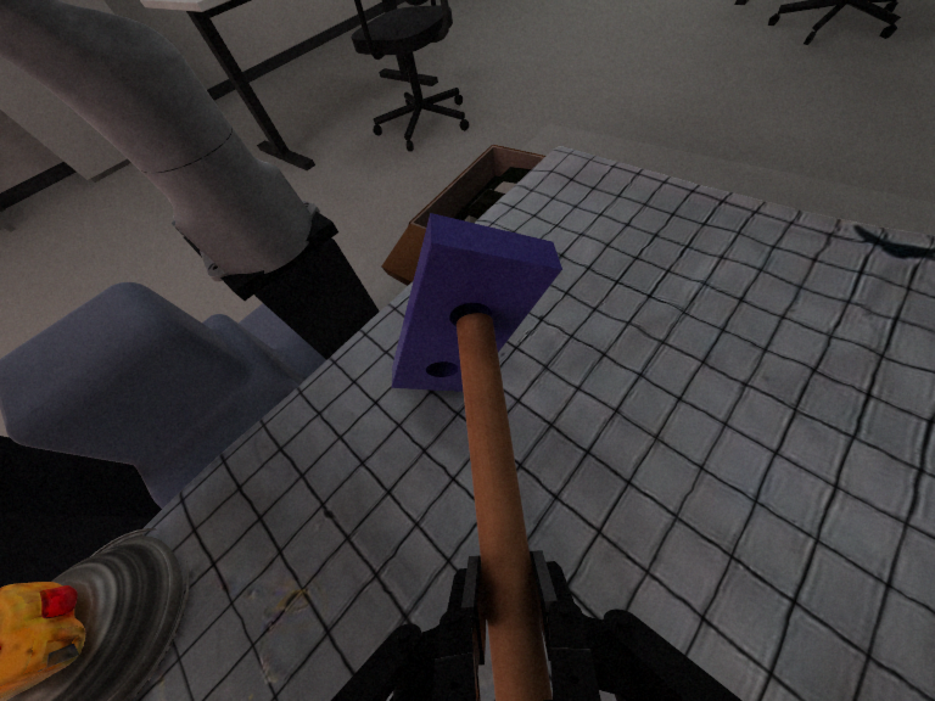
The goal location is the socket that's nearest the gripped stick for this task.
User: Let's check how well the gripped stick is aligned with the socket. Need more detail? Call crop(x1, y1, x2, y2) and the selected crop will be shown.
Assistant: crop(350, 250, 570, 470)
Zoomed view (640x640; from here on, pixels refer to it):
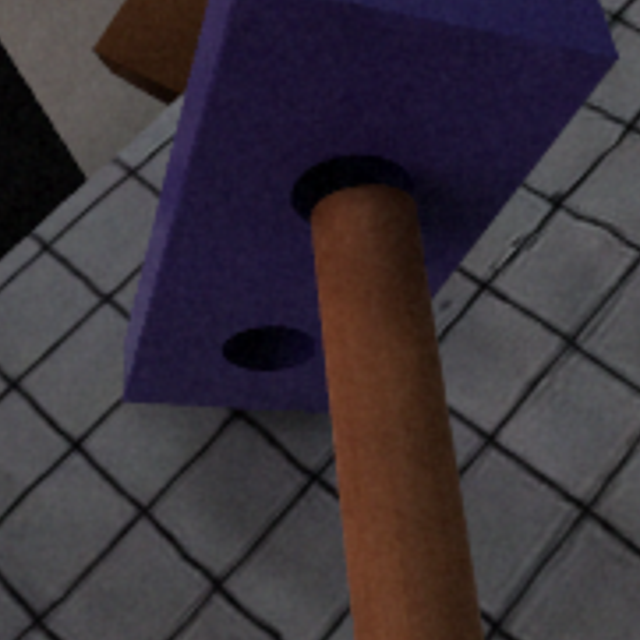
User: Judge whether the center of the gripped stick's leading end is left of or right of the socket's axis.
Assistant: Right
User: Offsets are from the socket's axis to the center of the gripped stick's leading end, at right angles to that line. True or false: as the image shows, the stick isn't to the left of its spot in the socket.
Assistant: True
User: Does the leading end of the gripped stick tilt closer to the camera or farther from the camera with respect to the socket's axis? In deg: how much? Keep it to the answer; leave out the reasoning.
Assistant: 8° closer
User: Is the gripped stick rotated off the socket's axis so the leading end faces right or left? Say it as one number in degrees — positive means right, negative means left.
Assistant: -1
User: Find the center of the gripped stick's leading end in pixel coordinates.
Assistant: (362, 209)
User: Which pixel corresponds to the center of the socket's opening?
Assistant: (352, 195)
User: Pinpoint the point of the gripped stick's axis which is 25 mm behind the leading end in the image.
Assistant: (376, 309)
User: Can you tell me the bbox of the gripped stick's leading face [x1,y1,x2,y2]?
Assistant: [309, 182, 415, 234]
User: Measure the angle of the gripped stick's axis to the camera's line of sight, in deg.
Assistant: 62
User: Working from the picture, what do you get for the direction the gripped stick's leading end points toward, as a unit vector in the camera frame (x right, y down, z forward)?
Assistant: [-0.11, -0.91, 0.39]
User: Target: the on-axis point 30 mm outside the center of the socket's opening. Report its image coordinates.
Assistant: (365, 306)
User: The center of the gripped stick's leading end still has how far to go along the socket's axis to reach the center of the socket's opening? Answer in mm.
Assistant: 4 mm
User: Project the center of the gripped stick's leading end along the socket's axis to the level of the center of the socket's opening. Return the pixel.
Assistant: (361, 194)
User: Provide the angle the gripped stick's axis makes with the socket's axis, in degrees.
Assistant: 8
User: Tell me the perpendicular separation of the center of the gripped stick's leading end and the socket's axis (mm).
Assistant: 2
